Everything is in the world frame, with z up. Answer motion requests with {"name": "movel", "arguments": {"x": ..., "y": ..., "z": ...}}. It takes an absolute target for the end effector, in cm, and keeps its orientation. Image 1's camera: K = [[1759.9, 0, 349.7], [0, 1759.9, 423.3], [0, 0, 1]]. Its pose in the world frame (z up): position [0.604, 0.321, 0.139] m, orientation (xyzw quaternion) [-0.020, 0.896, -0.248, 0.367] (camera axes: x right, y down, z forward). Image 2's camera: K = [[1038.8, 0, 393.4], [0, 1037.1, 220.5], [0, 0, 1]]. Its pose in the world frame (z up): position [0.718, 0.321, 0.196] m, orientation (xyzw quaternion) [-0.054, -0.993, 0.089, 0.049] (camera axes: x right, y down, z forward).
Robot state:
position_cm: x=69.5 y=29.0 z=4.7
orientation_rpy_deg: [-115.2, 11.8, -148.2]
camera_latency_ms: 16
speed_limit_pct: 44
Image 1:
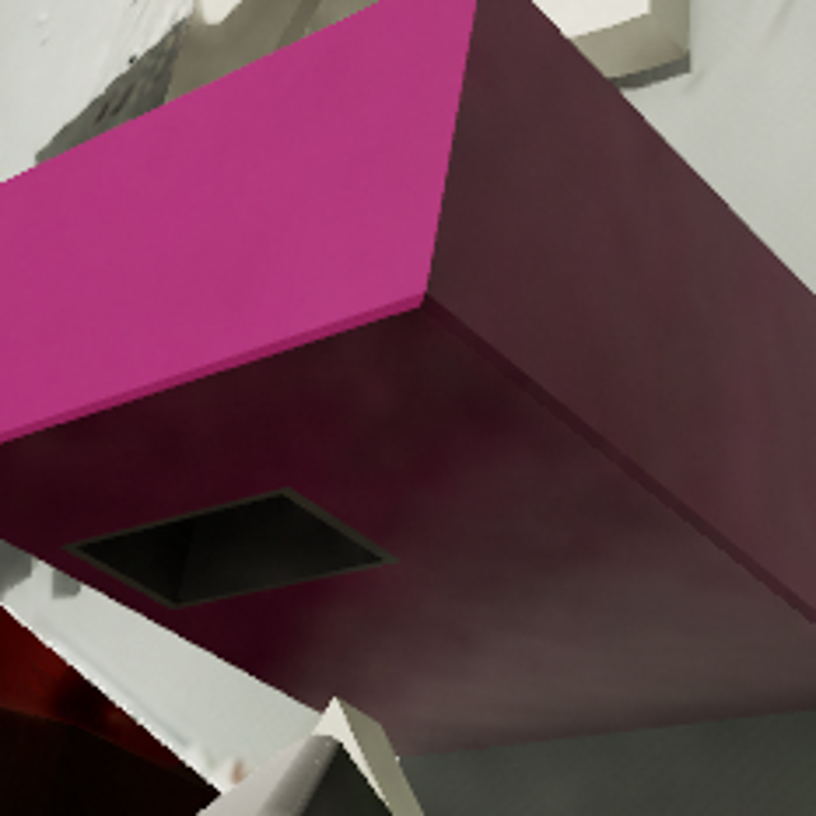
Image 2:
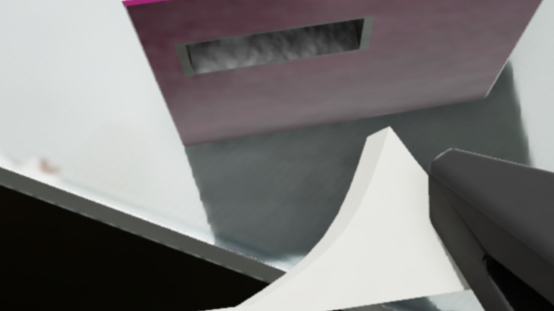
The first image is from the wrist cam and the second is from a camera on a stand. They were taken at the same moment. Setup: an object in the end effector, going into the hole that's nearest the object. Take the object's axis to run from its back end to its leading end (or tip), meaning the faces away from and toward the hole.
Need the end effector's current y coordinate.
29.0
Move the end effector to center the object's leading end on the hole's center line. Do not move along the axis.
{"name": "movel", "arguments": {"x": 70.8, "y": 29.1, "z": 5.3}}
